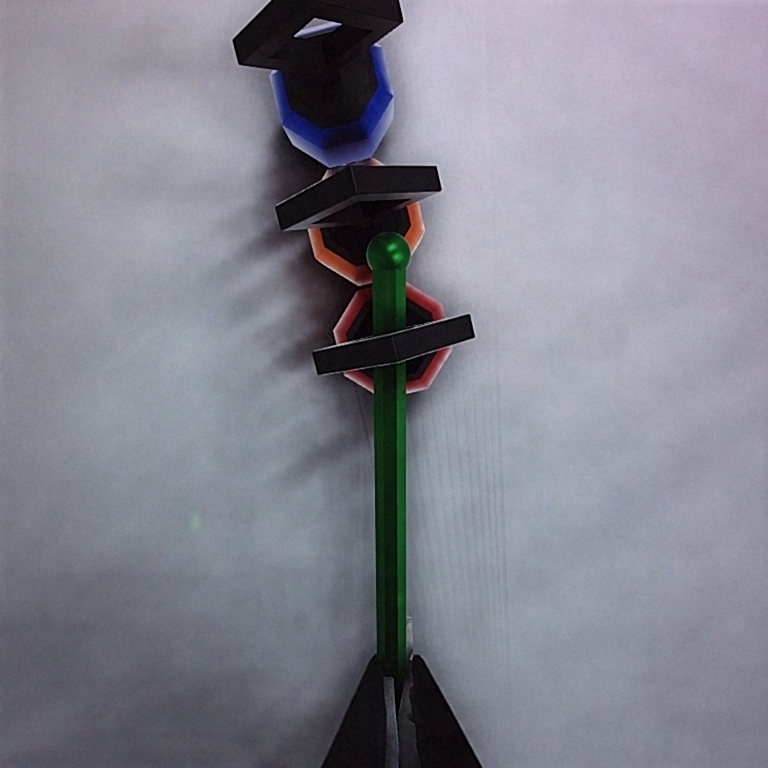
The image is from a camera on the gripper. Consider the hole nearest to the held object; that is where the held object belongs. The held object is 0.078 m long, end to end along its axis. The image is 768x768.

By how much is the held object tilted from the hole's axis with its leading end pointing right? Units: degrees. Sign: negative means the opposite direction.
13
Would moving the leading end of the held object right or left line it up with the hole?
left
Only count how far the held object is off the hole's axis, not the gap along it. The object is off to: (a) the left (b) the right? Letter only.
b
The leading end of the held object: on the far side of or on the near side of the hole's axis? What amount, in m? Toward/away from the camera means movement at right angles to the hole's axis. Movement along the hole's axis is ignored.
0.0028 m to the far side
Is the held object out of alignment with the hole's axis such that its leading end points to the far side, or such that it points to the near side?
near side
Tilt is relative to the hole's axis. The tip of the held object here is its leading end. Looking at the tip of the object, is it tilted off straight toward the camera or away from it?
Toward
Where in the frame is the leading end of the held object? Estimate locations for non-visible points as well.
(388, 231)
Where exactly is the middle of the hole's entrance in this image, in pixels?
(361, 210)
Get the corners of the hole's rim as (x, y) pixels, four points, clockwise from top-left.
(310, 223), (358, 200), (411, 198), (363, 219)
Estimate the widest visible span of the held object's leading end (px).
41
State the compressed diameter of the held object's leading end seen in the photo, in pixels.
2
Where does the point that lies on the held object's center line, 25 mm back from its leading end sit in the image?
(390, 433)
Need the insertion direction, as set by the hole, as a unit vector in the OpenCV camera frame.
[-0.24, -0.97, -0.10]
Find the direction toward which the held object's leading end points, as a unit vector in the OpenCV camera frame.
[-0.01, -0.98, -0.19]
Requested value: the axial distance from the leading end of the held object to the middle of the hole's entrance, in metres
0.0026
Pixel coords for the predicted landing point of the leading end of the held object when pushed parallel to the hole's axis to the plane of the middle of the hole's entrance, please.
(383, 209)
